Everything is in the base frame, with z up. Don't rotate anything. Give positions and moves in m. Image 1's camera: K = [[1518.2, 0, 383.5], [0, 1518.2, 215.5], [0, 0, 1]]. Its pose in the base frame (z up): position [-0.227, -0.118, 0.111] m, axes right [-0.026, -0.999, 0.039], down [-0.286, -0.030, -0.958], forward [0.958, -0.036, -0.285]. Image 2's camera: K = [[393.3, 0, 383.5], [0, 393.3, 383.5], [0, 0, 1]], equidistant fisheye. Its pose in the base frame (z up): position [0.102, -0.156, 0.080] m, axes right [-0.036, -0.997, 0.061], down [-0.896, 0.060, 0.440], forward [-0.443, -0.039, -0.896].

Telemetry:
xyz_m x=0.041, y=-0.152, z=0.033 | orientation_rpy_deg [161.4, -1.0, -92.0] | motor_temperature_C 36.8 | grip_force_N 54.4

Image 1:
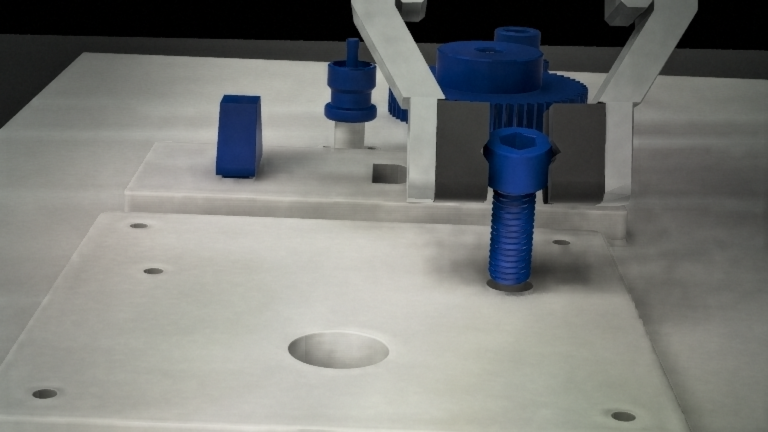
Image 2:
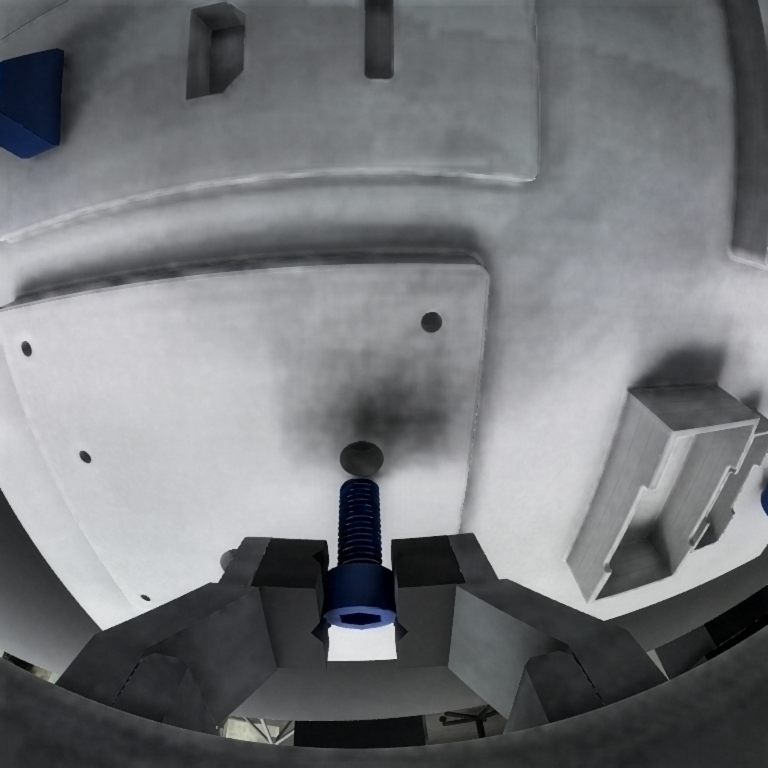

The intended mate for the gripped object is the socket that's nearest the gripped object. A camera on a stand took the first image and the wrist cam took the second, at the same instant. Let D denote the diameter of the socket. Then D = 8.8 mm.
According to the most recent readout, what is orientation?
[161.4, -1.0, -92.0]

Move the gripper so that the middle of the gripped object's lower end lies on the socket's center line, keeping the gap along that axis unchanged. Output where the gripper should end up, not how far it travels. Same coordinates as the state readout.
x=0.046, y=-0.153, z=0.033
